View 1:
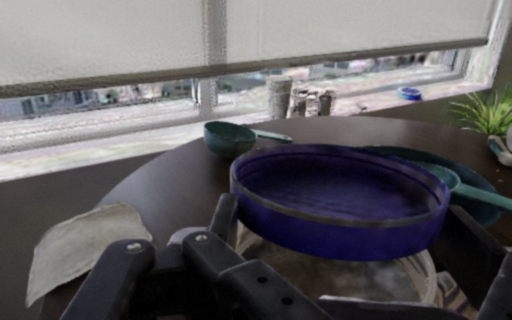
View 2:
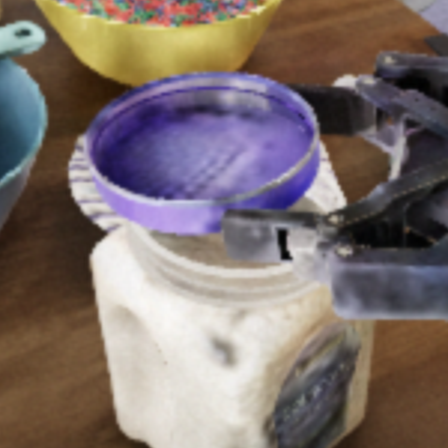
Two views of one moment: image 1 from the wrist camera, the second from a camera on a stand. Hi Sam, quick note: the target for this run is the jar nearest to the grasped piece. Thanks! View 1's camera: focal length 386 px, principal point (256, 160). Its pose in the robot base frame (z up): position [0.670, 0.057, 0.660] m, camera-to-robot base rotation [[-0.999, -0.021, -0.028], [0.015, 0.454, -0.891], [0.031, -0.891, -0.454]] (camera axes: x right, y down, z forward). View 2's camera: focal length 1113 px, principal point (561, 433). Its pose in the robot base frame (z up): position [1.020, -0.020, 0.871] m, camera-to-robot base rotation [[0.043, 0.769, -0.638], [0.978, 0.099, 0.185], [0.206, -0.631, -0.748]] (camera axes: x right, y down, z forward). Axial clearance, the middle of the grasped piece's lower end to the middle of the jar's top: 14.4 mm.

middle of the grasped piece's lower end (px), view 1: (330, 206)
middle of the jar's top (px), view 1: (327, 248)
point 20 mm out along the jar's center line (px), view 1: (333, 210)
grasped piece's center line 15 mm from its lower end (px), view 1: (334, 175)
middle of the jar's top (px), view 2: (238, 200)
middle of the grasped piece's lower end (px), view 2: (209, 166)
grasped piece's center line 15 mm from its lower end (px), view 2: (203, 135)
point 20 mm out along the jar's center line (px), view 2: (238, 162)
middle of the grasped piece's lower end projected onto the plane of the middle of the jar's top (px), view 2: (211, 193)
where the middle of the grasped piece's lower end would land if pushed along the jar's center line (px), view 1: (327, 232)
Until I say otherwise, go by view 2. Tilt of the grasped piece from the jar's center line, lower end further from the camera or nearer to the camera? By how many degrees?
nearer, 2 degrees
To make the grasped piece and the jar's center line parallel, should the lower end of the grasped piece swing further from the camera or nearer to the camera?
further
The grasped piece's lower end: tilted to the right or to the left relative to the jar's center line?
right
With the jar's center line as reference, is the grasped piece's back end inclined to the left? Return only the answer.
yes
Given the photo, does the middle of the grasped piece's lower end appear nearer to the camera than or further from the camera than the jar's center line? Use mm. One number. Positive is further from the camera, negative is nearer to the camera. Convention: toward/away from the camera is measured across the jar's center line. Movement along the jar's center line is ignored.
3.7
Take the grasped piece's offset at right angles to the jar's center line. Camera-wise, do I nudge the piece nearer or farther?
nearer
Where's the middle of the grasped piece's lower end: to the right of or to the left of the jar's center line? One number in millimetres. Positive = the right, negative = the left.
-11.4
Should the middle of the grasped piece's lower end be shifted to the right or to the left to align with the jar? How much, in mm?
right, 11.4 mm
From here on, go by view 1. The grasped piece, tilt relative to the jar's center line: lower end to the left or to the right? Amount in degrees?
right, 1 degree
